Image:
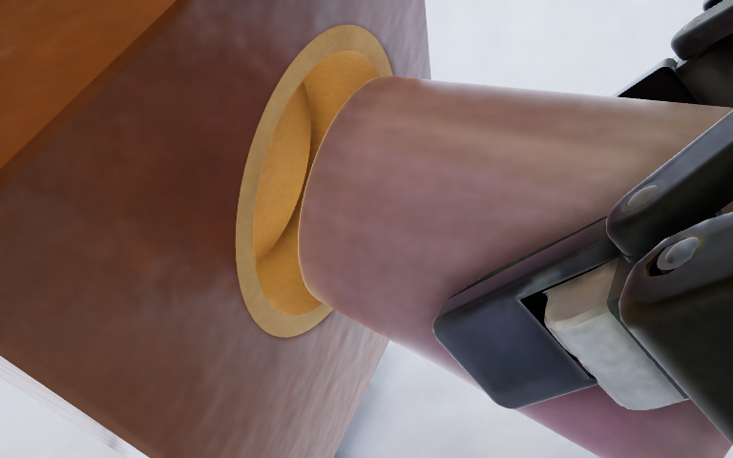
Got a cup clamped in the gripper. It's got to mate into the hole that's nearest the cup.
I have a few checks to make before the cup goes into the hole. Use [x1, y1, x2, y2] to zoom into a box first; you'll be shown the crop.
[260, 0, 710, 450]
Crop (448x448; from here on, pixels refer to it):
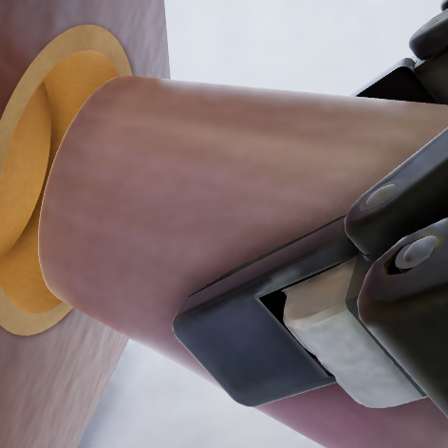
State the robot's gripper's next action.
Swing the cup's back end 2° toward the top of the picture, pivoting on its leading end. Move the cup 0.9 mm toward the bottom of the picture and 6.7 mm toward the viewer. Then guide it straight in.
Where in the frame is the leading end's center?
x=94, y=189
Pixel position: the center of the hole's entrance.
x=72, y=187
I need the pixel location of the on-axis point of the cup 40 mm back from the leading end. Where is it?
x=251, y=238
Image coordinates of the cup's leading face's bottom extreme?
x=62, y=296
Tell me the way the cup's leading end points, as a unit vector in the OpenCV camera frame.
[-0.89, -0.30, 0.34]
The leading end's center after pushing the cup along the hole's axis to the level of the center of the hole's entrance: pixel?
x=85, y=186
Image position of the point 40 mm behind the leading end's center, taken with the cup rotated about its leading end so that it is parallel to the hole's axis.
x=253, y=231
